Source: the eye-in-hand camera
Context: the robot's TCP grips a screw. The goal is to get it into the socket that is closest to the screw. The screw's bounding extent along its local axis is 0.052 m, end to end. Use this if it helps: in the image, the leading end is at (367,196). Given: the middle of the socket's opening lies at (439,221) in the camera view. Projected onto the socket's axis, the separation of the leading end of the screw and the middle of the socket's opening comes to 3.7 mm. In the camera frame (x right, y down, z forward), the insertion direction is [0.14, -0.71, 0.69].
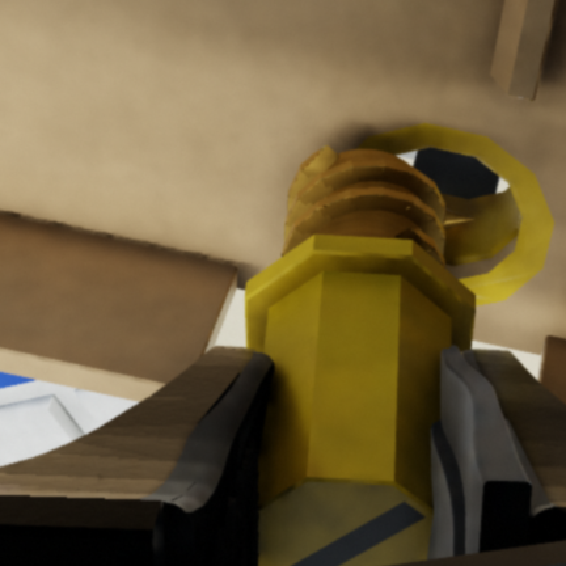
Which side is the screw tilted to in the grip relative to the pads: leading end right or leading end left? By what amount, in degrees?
right, 1 deg

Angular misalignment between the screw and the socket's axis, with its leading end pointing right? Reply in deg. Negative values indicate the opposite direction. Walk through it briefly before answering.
Leading end at (367,196)
50 mm back along its center line: (348,529)
If it were straight, that would be at (266,512)
The difference has a component of 83.9 px right
At about 10.61 px/mm, that's 83.9 / 10.61 = 7.9 mm
Its tail end leans asin(7.9 / 50) = 9° that way, so its leading end points left
=> -9

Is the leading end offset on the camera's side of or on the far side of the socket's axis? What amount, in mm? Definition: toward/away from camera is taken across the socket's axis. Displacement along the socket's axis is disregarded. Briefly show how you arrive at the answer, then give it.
Leading end at (367,196), socket at (439,221)
Gap along the axis ≈ 3.7 mm
Pushed straight in, it lands at (373,177)
Its miss has a component of 22.8 px towards the camera
Scale that way ≈ 6.66 px/mm
Offset = 22.8 / 6.66 = 3.4 mm
=> camera's side, 3.4 mm

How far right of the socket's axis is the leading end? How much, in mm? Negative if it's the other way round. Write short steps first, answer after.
Leading end at (367,196), socket at (439,221)
Gap along the axis ≈ 3.7 mm
Pushed straight in, it lands at (373,177)
Its miss has a component of 75.9 px left
Scale that way ≈ 8.42 px/mm
Offset = 75.9 / 8.42 = 9.0 mm
=> -9.0
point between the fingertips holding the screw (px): (353,451)
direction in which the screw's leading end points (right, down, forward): [-0.02, -0.74, 0.67]
